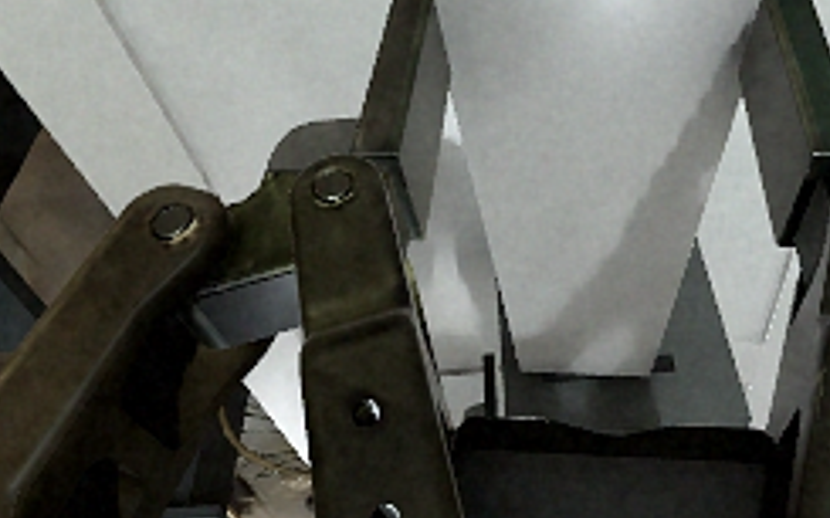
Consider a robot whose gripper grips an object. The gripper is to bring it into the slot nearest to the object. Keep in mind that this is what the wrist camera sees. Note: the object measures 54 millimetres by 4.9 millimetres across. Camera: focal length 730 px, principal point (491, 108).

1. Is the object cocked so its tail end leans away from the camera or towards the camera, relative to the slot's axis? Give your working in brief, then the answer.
If it were straight, the object would be seen about 25° from end-on
It's seen about 14° from end-on
Its tail end leans 25 - 14 = 11° towards the camera, so its leading end points away from the camera
So: Towards
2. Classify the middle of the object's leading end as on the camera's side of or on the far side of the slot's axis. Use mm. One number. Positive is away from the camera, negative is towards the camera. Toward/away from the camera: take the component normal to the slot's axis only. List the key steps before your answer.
Leading end at (584, 368), slot at (607, 368)
Gap along the axis ≈ 6.7 mm
Pushed straight in, it lands at (585, 375)
Its miss has a component of 7.4 px towards the camera
Scale that way ≈ 2.24 px/mm
Offset = 7.4 / 2.24 = 3.3 mm
So: -3.3
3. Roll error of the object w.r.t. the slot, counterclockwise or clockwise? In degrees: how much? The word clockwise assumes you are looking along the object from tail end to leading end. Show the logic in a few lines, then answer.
Across its leading end, its midline runs from (521, 365) to (649, 370)
Matched to the slot, that would run from (521, 374) to (648, 361)
So it's rolled about 8° clockwise
So: Clockwise, 8°
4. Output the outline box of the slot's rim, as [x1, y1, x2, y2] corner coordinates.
[540, 353, 676, 384]
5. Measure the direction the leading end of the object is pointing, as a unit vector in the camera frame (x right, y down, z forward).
[0.10, 0.55, 0.83]
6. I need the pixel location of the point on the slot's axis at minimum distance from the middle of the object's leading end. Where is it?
(607, 361)
